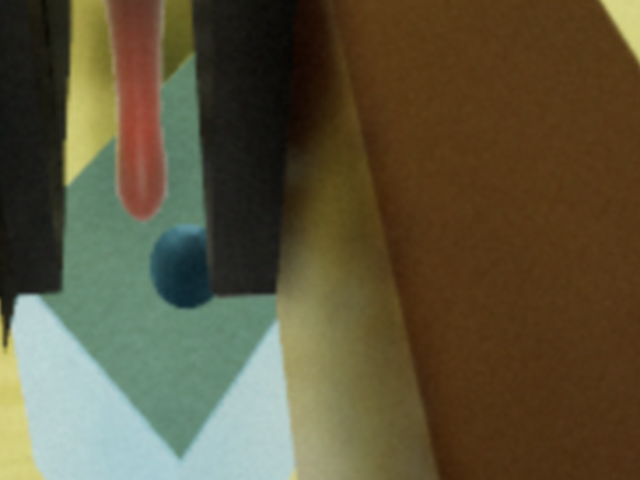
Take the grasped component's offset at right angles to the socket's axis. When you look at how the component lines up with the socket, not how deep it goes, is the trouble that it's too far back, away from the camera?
No

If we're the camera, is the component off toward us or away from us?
toward us

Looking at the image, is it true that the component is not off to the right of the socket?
Yes

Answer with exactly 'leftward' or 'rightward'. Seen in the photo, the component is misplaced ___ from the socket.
leftward

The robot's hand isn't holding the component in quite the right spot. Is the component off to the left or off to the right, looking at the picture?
It's off to the left.
